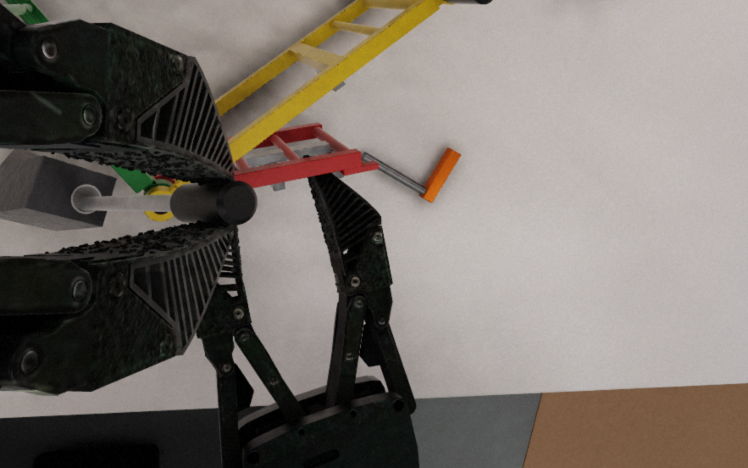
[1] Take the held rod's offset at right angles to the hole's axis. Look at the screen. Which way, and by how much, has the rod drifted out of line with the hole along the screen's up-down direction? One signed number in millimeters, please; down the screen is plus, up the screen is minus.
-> +1.7 mm
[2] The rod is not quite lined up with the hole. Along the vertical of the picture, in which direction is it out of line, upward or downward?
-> Downward
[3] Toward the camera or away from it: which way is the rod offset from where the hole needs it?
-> Toward
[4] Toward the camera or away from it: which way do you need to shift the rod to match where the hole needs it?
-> Away
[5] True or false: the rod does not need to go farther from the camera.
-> False
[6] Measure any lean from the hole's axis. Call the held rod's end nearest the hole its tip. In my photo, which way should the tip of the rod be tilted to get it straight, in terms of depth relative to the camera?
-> Toward the camera
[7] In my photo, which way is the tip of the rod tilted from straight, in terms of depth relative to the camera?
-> Away from the camera
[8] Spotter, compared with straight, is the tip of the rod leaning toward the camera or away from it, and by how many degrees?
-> Away from the camera, 10°
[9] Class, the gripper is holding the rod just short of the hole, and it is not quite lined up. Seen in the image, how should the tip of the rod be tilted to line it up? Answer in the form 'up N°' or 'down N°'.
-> down 2°
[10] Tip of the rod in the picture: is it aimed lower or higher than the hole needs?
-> higher
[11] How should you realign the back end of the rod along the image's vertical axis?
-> Tilt it up
